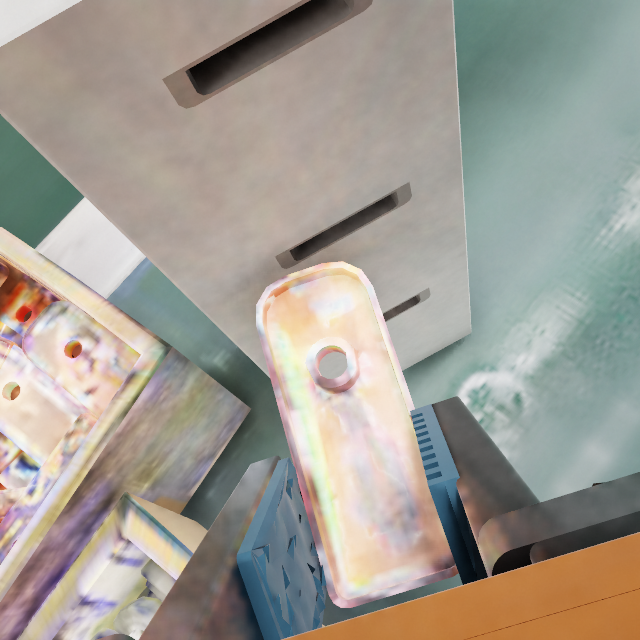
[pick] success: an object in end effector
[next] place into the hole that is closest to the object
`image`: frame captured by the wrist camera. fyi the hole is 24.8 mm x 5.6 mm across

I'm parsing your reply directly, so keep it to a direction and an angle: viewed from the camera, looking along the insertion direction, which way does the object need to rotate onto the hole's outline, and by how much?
counterclockwise 1.9°
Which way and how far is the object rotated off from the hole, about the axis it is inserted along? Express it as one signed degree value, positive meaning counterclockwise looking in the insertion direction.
-1.9°
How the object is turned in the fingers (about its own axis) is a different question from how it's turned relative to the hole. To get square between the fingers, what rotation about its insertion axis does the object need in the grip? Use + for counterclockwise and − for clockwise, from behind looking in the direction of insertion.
2.5°
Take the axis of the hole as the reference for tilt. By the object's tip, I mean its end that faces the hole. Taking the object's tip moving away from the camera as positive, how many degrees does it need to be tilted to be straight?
3.1°
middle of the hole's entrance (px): (345, 227)
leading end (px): (305, 274)
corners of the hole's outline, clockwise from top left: (289, 250), (396, 191), (399, 205), (296, 262)
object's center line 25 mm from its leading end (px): (340, 389)
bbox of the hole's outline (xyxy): [289, 191, 399, 262]
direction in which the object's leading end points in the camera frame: [-0.27, -0.89, 0.35]
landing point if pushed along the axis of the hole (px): (293, 253)
